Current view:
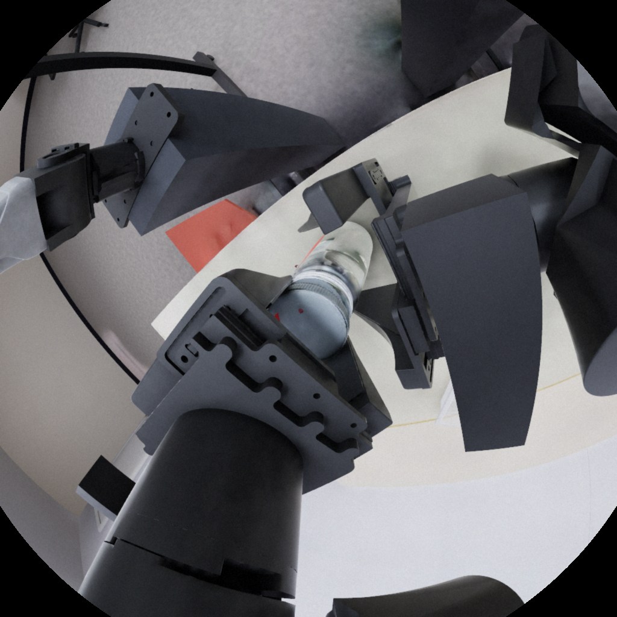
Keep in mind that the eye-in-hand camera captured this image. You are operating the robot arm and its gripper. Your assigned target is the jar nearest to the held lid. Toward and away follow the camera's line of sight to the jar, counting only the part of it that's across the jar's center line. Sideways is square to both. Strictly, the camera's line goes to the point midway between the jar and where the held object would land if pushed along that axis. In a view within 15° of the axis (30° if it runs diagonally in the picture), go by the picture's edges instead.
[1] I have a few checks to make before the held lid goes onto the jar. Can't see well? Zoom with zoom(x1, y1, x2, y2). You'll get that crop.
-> zoom(230, 250, 360, 380)
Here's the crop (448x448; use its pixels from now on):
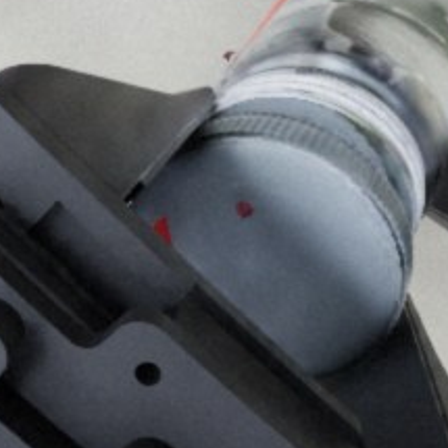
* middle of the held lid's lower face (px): (273, 241)
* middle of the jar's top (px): (296, 198)
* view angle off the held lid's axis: 34.0°
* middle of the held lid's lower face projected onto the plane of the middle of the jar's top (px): (284, 220)
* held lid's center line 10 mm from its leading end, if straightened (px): (255, 275)
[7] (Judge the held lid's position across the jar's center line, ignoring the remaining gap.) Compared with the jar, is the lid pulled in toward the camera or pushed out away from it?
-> Pushed out
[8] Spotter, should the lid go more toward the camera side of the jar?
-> Yes
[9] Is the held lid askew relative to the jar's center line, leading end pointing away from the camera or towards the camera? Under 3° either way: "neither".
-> away
